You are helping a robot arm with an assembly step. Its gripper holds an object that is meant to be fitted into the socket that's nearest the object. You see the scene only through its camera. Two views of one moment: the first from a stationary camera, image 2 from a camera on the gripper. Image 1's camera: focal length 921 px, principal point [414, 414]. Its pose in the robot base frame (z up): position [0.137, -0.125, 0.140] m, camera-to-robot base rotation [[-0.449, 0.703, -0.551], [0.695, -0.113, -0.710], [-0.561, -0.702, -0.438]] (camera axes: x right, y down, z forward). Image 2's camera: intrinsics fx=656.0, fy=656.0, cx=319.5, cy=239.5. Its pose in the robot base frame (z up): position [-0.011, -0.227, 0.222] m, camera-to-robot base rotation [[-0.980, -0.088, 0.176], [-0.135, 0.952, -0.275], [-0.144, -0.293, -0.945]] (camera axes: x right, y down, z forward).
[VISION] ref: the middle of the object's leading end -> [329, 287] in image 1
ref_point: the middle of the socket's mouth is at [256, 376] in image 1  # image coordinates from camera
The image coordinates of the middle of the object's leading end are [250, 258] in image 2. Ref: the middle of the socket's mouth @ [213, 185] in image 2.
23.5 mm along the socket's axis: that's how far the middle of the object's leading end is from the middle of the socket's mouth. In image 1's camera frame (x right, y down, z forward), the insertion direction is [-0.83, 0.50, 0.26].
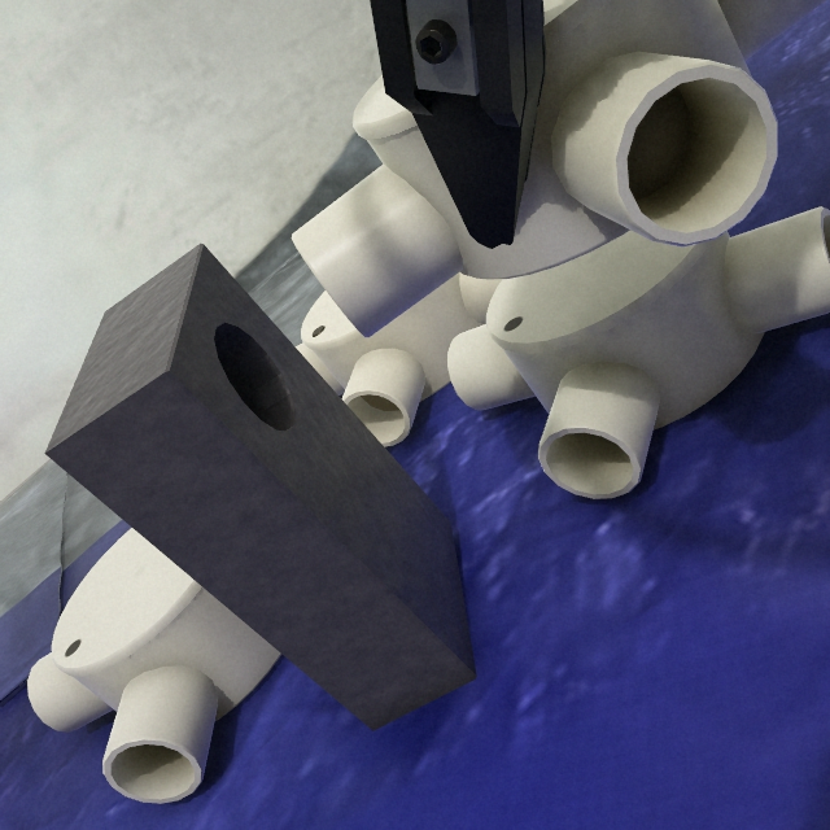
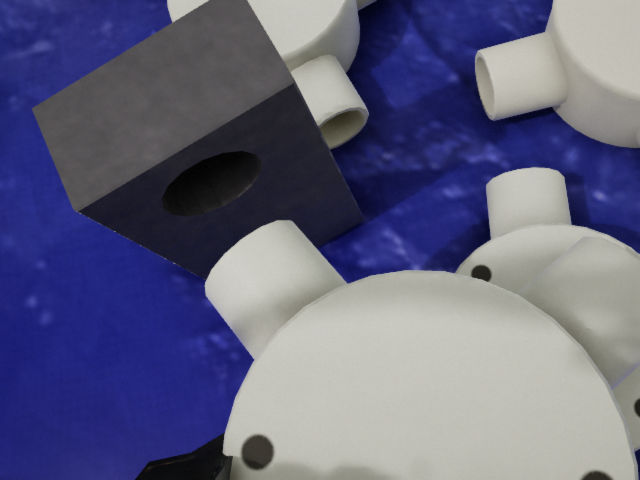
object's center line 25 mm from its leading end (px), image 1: [433, 210]
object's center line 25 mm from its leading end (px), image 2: [322, 346]
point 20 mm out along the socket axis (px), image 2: [248, 255]
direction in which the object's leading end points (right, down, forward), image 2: [-0.63, -0.72, 0.31]
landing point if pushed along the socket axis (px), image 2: [207, 172]
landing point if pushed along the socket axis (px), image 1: [235, 350]
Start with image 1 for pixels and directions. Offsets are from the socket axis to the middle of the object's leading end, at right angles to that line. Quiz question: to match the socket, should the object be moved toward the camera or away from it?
Away from it
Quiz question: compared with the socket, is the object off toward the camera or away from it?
Toward it
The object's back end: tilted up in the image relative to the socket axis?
yes
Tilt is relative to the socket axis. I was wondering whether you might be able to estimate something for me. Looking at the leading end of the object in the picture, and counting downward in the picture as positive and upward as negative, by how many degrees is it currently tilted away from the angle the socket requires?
+3°
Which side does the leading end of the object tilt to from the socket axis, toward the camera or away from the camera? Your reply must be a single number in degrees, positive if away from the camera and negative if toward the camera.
-11
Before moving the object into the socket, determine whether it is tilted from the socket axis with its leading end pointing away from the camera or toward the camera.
toward
